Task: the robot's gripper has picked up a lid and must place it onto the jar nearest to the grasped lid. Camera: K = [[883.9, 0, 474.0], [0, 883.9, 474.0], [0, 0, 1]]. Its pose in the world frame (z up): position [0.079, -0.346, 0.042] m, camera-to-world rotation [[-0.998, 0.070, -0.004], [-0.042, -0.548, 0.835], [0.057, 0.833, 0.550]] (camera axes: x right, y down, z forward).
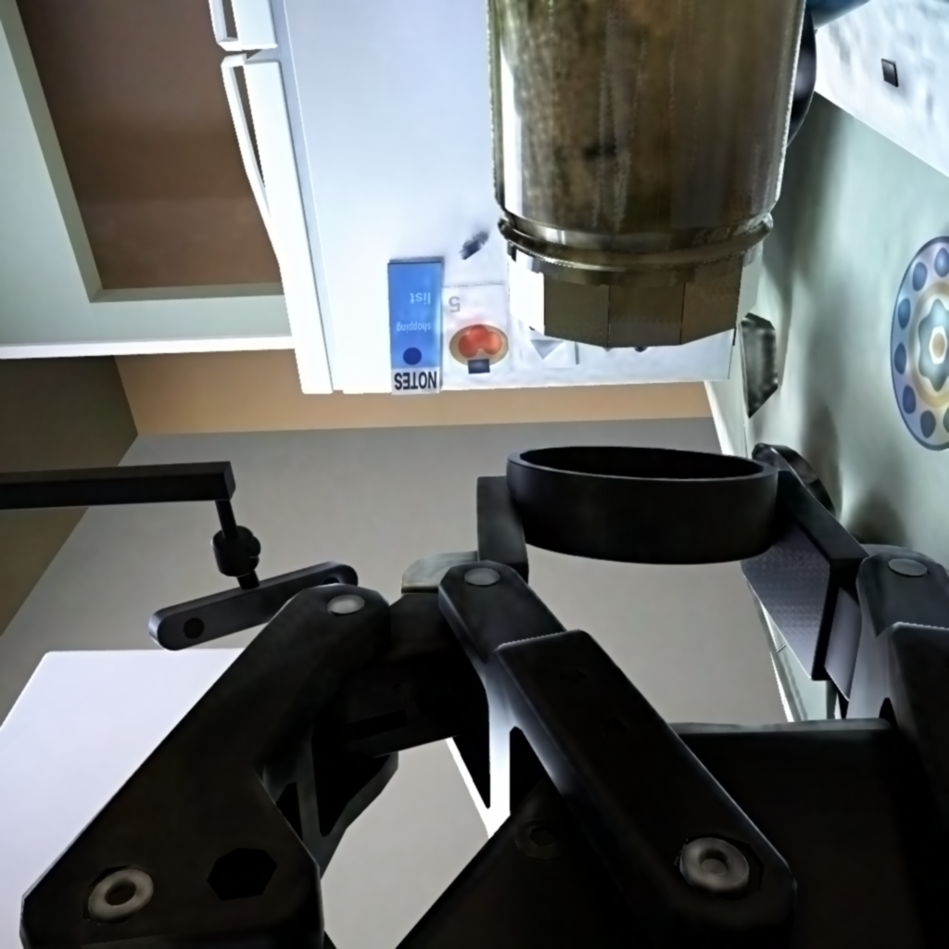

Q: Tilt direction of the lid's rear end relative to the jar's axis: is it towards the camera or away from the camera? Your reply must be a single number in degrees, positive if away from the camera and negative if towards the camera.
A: -25

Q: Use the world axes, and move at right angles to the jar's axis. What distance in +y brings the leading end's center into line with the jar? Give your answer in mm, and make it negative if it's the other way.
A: 8.5

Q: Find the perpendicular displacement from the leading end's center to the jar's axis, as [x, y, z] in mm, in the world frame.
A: [1.4, 8.5, 0.0]

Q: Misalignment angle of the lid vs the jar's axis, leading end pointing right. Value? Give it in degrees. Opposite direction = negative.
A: 0

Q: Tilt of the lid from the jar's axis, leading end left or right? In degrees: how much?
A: 0 degrees

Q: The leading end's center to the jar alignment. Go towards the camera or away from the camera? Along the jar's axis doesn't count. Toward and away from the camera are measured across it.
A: Away

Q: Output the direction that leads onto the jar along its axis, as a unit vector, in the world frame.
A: [0.00, 0.00, -1.00]

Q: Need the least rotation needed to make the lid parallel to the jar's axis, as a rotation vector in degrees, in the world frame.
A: [-25, -6, 0]

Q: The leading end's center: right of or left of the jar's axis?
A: Right

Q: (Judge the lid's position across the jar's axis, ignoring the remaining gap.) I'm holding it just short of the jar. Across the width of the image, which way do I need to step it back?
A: To the left.

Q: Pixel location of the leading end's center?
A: (638, 460)

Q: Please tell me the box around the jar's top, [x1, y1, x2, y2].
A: [508, 254, 753, 347]

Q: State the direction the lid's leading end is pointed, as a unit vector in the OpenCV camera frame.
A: [0.03, -0.99, -0.15]

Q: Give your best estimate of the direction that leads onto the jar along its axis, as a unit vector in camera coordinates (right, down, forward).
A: [-0.06, -0.83, -0.55]

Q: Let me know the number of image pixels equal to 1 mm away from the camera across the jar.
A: 2.3

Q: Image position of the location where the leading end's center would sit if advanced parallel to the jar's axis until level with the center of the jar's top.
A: (646, 314)
